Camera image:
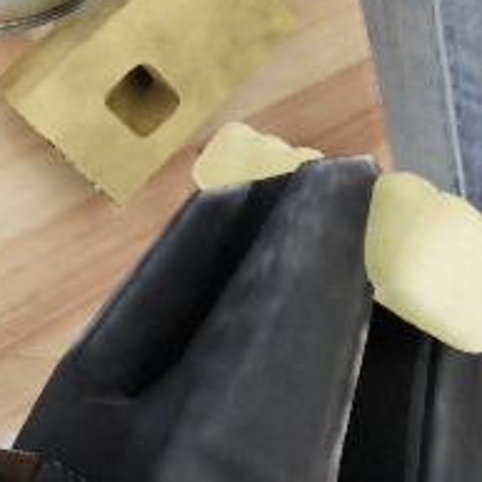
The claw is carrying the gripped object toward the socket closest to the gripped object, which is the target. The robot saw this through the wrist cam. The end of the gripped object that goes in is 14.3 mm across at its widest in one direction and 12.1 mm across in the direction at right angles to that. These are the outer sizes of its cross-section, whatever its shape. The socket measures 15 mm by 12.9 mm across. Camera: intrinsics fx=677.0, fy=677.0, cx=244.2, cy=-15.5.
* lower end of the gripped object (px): (234, 166)
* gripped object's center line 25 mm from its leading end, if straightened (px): (324, 240)
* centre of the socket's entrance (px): (143, 101)
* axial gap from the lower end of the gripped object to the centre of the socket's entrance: 40.1 mm
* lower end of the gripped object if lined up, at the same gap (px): (232, 176)
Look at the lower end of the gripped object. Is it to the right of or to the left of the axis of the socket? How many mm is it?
0.3 mm right
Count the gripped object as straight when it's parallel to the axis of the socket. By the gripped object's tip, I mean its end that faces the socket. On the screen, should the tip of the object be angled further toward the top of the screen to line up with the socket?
Yes
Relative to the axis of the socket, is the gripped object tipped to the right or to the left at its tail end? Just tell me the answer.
left
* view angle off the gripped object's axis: 27 degrees
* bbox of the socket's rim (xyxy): [105, 63, 179, 137]
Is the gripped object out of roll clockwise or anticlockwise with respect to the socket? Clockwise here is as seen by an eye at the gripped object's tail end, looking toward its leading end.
anticlockwise
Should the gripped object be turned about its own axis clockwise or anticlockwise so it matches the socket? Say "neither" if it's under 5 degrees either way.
clockwise
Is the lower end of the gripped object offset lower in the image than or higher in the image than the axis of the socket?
higher
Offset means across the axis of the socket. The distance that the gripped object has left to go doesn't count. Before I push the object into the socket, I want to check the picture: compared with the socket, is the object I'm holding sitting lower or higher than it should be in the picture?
higher
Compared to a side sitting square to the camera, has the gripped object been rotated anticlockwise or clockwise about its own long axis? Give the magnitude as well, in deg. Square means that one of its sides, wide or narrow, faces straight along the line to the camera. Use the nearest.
11 degrees clockwise
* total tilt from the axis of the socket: 13 degrees
